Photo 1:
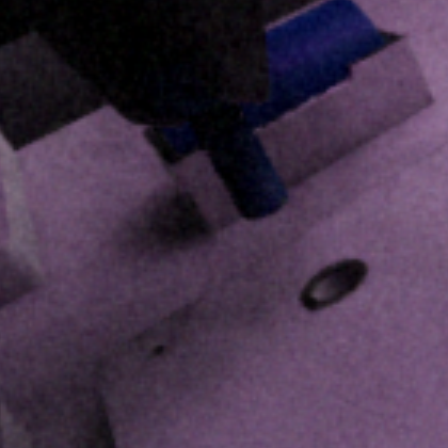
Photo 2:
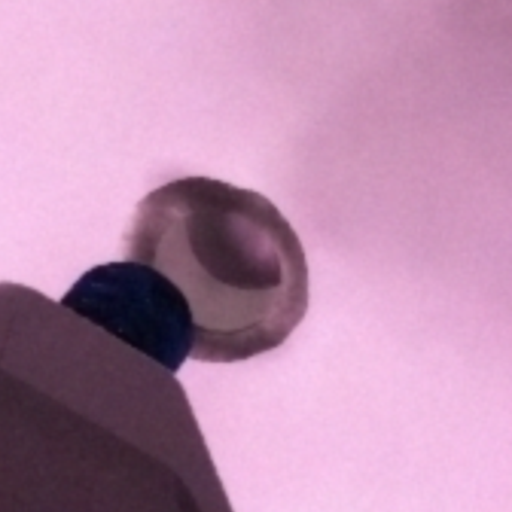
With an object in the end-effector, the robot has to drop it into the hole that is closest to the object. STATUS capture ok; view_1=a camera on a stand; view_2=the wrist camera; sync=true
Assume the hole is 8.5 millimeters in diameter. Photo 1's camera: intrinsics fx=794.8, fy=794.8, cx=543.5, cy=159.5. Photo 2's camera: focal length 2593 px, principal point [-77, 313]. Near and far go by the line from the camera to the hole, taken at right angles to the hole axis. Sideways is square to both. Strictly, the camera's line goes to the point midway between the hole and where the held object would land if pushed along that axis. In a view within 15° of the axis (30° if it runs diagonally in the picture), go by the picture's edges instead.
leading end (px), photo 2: [129, 321]
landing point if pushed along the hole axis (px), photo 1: [319, 295]
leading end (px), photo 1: [266, 207]
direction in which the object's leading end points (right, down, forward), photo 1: [0.29, 0.84, 0.46]
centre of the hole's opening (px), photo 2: [216, 273]
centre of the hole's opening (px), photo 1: [333, 282]
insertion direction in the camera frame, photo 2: [0.34, -0.34, 0.88]
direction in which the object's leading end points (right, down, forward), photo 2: [0.35, -0.35, 0.87]
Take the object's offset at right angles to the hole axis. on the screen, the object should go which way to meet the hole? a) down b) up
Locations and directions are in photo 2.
a
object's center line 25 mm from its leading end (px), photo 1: [188, 67]
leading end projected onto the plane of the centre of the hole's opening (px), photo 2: [207, 223]
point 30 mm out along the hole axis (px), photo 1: [249, 137]
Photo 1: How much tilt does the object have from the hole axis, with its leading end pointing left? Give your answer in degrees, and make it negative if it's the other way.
1
